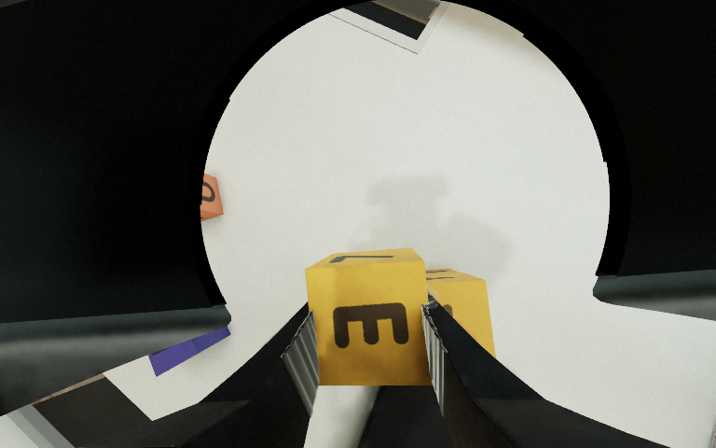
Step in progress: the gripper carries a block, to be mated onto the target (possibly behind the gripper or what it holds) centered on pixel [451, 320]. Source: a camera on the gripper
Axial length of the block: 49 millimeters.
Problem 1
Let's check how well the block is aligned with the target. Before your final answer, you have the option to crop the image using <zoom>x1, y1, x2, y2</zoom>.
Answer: <zoom>230, 108, 570, 448</zoom>
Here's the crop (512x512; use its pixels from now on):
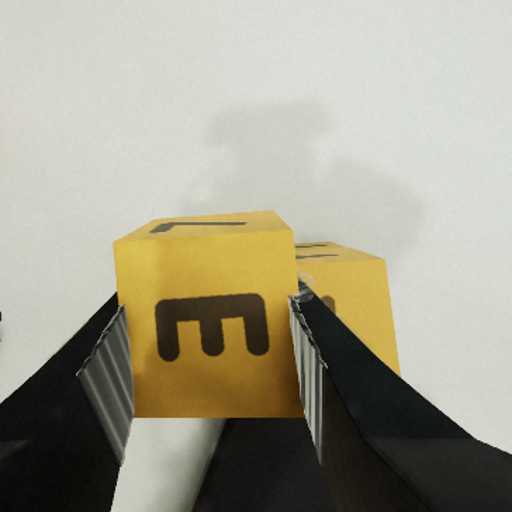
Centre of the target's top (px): [333, 320]
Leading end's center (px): [218, 274]
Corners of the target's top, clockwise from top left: [269, 264], [386, 258], [402, 380], [280, 381]
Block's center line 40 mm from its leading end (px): [210, 313]
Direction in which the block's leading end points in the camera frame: [0.13, 0.00, 0.99]
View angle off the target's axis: 21 deg
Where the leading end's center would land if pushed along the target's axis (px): [220, 267]

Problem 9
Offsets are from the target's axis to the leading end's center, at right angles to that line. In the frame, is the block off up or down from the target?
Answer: up

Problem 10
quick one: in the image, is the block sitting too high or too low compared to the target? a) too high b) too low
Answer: a

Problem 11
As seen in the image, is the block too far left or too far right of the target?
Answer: Too far left

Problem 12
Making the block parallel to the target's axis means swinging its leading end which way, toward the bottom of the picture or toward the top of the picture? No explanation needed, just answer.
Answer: Down

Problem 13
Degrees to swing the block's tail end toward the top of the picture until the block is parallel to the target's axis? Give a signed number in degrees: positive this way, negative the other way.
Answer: 6
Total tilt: 6 deg
